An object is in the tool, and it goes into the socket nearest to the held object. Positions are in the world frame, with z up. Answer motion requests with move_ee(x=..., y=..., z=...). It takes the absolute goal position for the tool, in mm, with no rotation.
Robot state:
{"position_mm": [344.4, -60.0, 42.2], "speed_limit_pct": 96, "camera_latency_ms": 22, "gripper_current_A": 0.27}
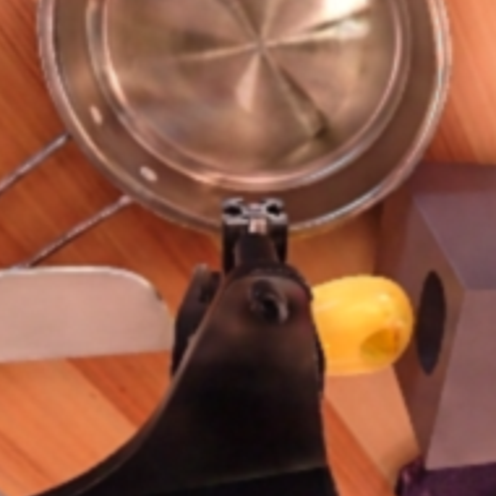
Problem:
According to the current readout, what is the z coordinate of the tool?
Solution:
42.2 mm
